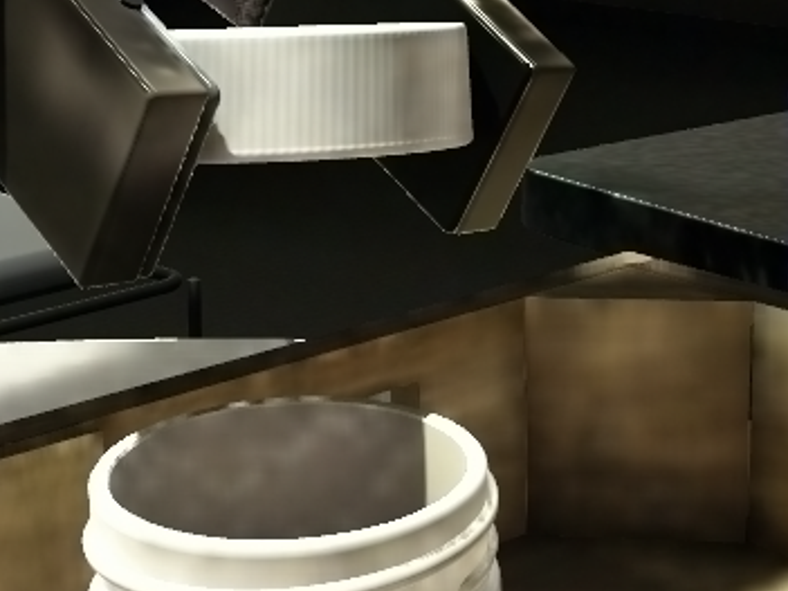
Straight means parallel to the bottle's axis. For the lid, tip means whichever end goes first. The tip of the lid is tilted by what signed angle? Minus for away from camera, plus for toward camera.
+9°
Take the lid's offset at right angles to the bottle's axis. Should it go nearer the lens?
Yes
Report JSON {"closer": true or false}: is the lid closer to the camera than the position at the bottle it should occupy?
{"closer": false}
